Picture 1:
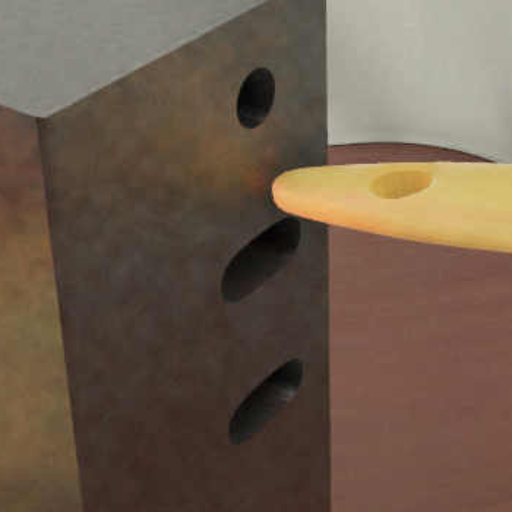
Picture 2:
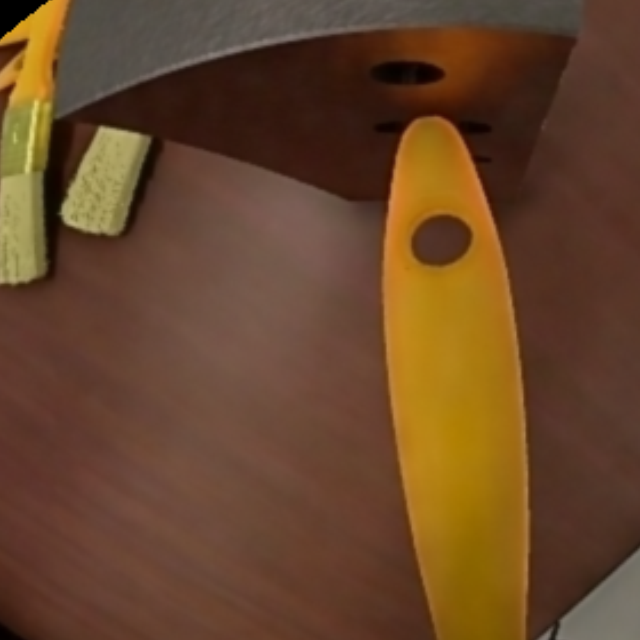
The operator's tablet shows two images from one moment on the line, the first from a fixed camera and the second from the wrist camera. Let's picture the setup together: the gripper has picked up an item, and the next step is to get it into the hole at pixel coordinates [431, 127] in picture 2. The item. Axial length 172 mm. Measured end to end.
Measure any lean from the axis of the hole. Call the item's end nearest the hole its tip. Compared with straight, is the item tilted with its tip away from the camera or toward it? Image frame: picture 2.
It's tilted with its tip away from the camera.
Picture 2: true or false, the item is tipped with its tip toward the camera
false
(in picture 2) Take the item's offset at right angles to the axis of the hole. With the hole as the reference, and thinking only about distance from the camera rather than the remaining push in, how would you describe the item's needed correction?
Further from the camera
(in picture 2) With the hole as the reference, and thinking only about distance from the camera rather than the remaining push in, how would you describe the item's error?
Closer to the camera than the target
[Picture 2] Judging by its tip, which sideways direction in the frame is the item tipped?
Left
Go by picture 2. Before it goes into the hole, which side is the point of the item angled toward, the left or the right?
It's angled toward the left.
